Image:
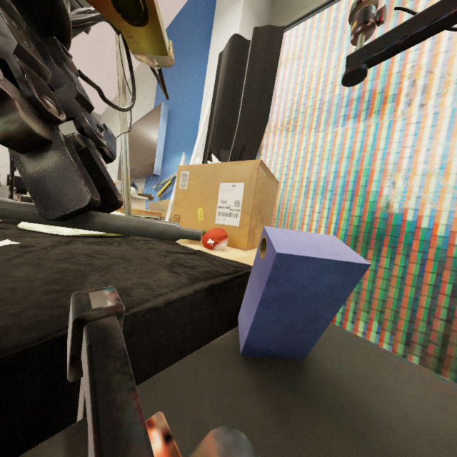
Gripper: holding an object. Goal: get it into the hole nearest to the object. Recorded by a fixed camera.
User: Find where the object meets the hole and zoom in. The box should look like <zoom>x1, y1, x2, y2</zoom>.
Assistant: <zoom>110, 80, 320, 290</zoom>
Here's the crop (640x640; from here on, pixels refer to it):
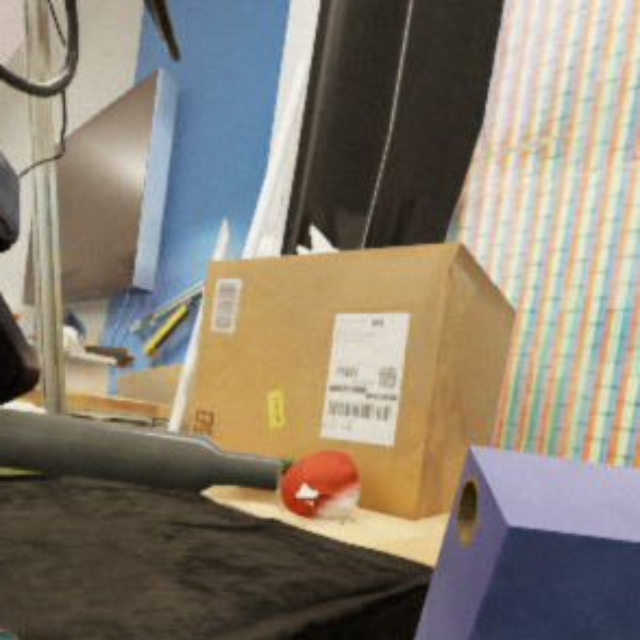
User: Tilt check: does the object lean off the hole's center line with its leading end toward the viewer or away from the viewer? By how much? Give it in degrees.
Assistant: 1 degree toward
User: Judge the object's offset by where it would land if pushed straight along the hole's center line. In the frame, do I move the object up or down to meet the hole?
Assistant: down
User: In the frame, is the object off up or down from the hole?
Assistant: up
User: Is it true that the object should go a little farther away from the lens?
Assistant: Yes
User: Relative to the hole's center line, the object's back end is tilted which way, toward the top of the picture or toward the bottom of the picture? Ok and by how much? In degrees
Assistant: 0 degrees
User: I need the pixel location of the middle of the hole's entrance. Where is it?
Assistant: (467, 510)
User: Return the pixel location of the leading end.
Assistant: (279, 474)
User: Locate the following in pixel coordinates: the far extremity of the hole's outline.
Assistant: (458, 508)
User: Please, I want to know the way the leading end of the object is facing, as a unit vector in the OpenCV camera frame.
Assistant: [0.99, 0.14, 0.06]
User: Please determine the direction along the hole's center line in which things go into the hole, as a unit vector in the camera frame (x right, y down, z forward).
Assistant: [0.99, 0.14, 0.08]
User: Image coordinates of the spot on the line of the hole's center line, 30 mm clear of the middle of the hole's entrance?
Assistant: (314, 490)
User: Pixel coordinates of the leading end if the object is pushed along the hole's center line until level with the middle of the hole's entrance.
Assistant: (482, 501)
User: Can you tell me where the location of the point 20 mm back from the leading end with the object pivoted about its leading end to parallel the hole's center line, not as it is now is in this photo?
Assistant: (162, 459)
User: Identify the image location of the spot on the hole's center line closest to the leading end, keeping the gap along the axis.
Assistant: (281, 485)
